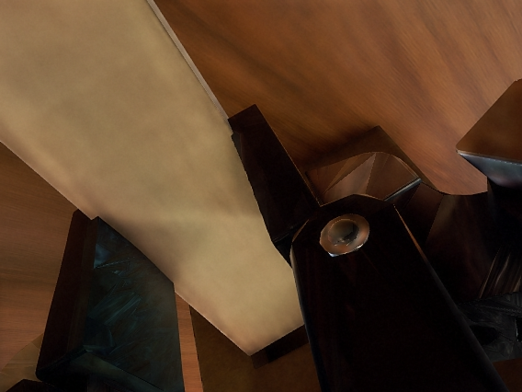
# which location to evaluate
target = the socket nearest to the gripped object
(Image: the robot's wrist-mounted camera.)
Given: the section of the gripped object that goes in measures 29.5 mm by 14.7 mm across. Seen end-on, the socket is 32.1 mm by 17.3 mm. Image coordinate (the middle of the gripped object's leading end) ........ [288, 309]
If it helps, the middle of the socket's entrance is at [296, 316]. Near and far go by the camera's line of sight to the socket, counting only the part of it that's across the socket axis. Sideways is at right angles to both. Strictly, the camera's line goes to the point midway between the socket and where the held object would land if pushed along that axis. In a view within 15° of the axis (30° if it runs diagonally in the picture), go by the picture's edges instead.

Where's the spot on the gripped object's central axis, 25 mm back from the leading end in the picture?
[243, 257]

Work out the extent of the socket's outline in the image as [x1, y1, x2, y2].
[240, 266, 360, 370]

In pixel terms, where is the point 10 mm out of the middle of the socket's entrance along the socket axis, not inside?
[283, 301]

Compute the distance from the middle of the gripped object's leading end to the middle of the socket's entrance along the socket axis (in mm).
2

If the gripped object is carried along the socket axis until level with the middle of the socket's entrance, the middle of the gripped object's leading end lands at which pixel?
[291, 312]

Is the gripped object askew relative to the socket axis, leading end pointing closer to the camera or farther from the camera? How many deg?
9° closer

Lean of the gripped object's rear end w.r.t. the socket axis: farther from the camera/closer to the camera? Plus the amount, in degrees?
9° farther

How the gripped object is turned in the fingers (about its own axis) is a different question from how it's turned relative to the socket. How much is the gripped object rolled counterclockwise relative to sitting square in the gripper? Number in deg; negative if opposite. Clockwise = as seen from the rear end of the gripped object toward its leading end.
1

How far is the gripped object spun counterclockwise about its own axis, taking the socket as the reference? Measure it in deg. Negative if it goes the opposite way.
3

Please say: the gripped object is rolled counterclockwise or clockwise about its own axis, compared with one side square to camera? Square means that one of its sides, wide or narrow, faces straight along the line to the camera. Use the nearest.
Clockwise

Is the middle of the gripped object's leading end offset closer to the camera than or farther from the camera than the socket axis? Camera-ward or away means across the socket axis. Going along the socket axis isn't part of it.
Farther

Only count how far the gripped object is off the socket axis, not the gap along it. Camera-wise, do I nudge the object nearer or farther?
nearer

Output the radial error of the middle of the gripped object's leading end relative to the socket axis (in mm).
2
